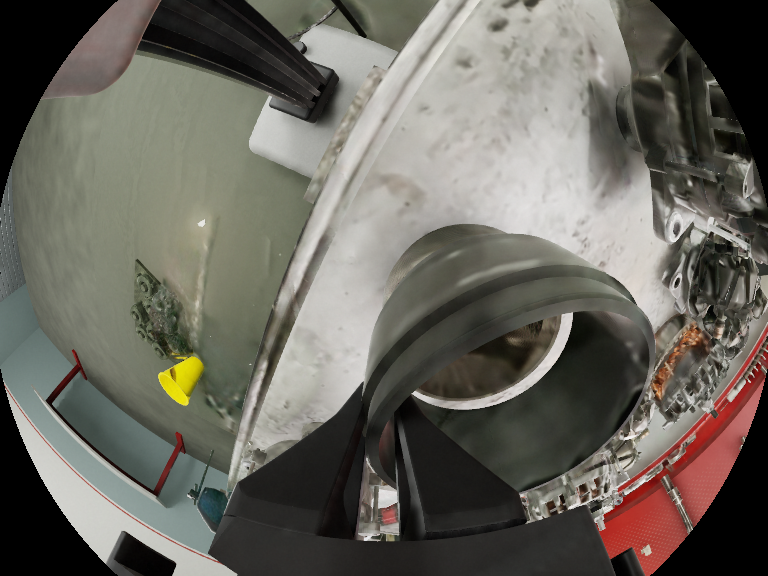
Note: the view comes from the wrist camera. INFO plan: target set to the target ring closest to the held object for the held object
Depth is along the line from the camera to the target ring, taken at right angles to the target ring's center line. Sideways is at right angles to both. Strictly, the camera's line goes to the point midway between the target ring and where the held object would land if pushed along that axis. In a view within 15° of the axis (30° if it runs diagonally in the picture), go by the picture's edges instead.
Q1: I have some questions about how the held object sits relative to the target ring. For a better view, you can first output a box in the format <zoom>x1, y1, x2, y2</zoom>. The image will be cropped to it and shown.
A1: <zoom>290, 20, 740, 470</zoom>
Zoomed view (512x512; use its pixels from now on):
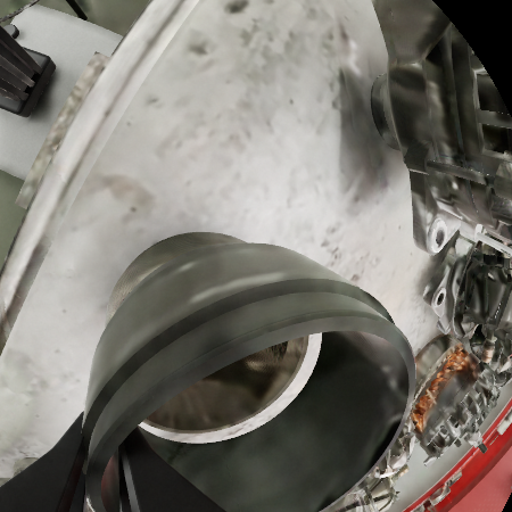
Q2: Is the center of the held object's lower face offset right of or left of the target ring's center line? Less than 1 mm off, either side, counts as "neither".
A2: Right
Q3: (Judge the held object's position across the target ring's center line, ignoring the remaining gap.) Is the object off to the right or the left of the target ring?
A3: It's off to the right.
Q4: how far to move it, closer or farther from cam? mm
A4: farther, 11.1 mm
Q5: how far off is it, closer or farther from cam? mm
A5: closer, 11.1 mm
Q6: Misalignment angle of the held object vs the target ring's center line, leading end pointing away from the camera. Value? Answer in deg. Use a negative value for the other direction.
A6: 4
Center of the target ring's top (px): (216,366)
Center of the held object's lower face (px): (224,366)
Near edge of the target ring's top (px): (175,277)
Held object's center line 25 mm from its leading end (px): (240,402)
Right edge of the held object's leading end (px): (328,312)
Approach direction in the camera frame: [0.03, -0.46, 0.89]
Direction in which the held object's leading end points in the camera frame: [0.04, -0.40, 0.91]
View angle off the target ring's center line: 43°
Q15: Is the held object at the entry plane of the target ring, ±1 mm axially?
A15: No
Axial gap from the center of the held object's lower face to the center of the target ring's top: 14.1 mm
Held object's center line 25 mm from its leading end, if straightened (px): (240,404)
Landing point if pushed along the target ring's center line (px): (216,349)
